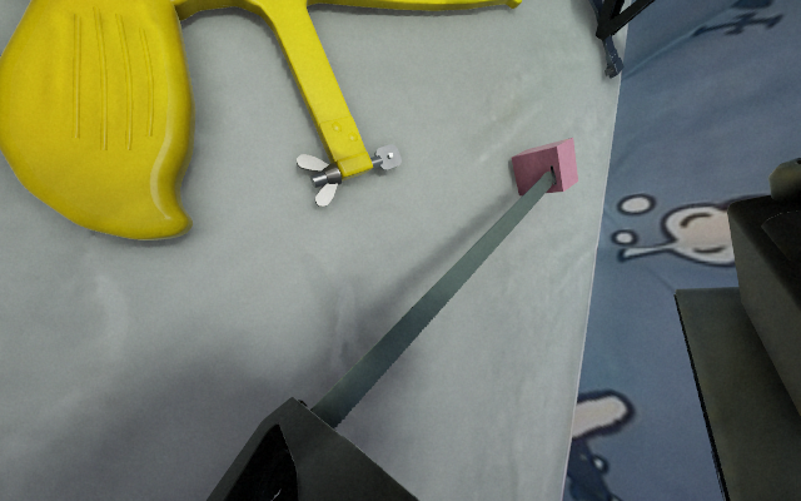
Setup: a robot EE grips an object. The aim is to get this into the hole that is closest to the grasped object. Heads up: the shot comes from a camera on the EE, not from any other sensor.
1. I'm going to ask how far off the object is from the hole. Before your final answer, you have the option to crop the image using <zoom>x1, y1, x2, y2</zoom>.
<zoom>480, 110, 610, 240</zoom>
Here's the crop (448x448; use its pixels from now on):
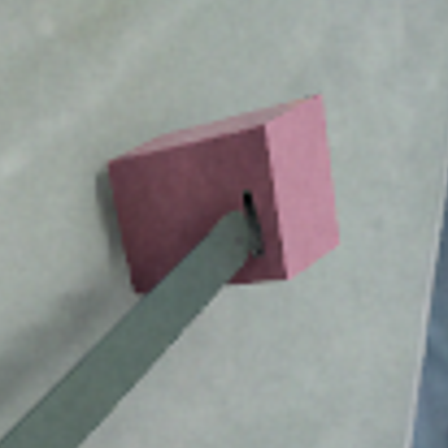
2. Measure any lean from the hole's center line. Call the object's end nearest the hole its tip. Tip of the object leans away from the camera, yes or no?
Yes
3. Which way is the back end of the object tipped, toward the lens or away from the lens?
Toward the lens
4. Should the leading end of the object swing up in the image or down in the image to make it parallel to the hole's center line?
Down
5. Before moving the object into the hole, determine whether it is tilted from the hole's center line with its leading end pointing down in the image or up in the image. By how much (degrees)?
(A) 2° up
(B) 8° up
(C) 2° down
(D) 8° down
B
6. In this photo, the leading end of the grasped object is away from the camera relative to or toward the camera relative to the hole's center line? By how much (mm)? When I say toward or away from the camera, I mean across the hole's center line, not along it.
0.0 mm
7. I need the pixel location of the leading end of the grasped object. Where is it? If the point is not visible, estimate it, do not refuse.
(247, 228)
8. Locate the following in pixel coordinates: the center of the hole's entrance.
(253, 223)
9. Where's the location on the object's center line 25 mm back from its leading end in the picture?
(198, 279)
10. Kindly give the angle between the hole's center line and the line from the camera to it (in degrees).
30°
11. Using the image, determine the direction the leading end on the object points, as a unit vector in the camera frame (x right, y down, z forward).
[0.68, -0.55, 0.49]
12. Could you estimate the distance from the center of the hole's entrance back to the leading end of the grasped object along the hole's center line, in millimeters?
2.7 mm
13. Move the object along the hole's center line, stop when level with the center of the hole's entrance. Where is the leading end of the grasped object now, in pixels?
(254, 223)
